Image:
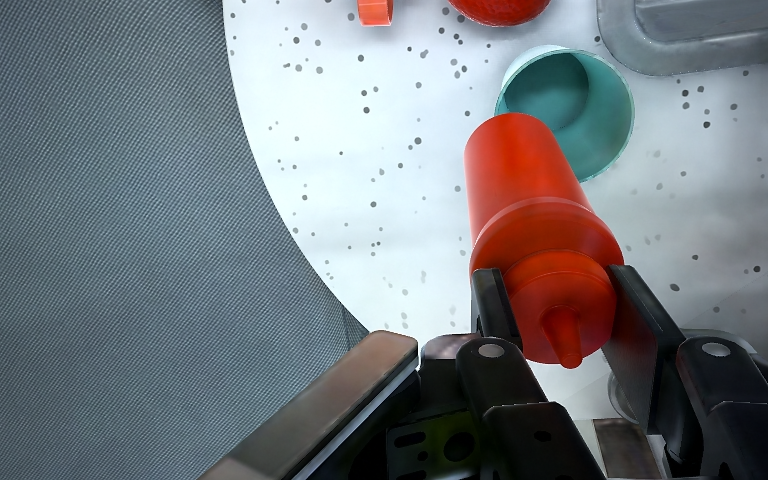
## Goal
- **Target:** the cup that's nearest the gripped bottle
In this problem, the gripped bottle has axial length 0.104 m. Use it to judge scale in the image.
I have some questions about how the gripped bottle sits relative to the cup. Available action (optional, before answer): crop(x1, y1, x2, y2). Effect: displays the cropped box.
crop(378, 0, 768, 390)
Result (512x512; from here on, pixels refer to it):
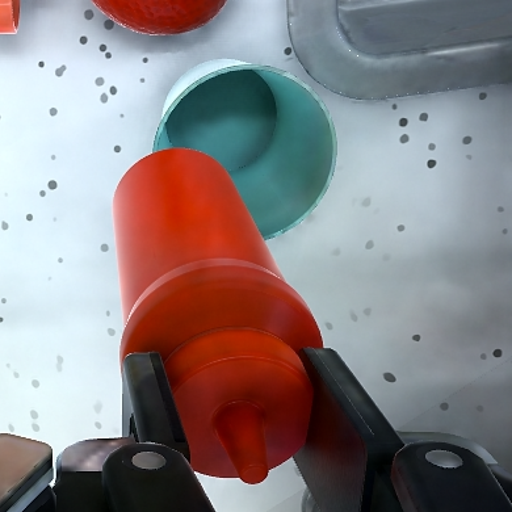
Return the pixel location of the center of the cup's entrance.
(243, 157)
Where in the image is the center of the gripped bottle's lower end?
(172, 203)
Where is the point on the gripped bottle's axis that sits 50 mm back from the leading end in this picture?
(202, 302)
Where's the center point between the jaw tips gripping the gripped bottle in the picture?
(225, 397)
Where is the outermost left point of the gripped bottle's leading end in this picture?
(111, 204)
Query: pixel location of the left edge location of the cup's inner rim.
(156, 155)
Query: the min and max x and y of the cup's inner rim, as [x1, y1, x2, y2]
[156, 70, 331, 240]
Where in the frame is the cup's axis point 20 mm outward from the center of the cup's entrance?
(253, 173)
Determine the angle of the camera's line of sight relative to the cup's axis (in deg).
13°
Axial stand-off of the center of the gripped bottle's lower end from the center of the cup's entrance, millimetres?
Can't tell exactly when looking along the axis: roughly 0 to 22 mm. A side view would help.
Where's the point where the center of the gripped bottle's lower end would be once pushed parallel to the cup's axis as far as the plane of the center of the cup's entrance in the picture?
(169, 187)
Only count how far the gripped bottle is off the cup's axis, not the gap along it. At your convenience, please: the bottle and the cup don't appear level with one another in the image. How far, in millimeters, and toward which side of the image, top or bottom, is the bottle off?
Toward the bottom, 9 mm
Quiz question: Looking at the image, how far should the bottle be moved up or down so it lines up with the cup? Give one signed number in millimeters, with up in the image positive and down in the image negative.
+9 mm
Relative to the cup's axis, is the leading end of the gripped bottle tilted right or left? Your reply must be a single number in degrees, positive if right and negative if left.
-5
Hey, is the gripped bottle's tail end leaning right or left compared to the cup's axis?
right
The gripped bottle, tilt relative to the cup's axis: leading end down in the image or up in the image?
up
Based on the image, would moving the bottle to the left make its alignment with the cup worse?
Yes
